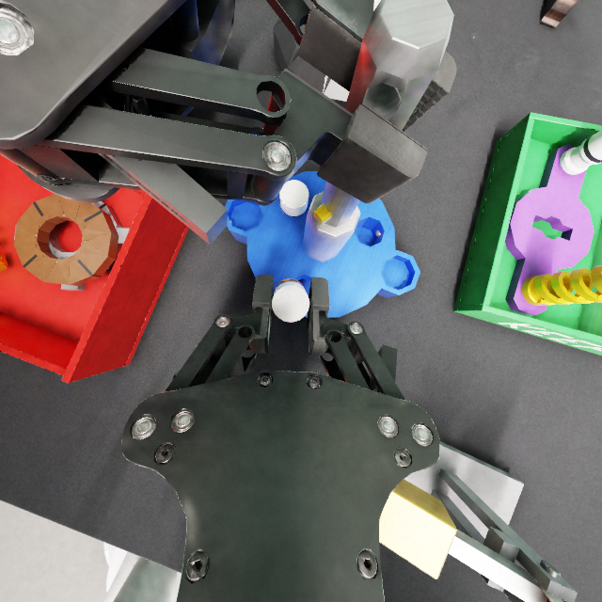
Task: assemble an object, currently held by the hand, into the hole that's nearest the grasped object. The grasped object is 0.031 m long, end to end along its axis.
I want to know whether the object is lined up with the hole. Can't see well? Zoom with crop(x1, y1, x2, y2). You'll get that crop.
crop(230, 260, 330, 360)
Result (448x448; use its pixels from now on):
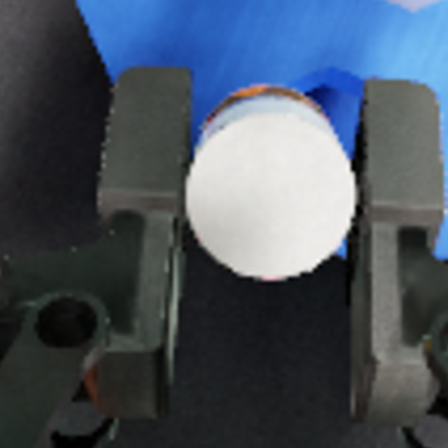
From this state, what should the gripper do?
Tilt the object's top 14 degrees up in the image, pivoting on its lower end. Move the object 9 mm right and 4 mm up in the image. Then push it straight in.
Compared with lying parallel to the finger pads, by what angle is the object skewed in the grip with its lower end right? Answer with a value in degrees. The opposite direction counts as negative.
0
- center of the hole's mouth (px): (331, 133)
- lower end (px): (267, 151)
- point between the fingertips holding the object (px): (272, 138)
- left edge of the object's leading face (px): (198, 151)
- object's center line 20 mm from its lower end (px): (269, 178)
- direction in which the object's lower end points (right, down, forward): [-0.06, -0.18, 0.98]
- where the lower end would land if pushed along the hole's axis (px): (267, 160)
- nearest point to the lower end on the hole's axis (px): (336, 122)
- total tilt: 14 degrees
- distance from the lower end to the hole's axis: 10 mm
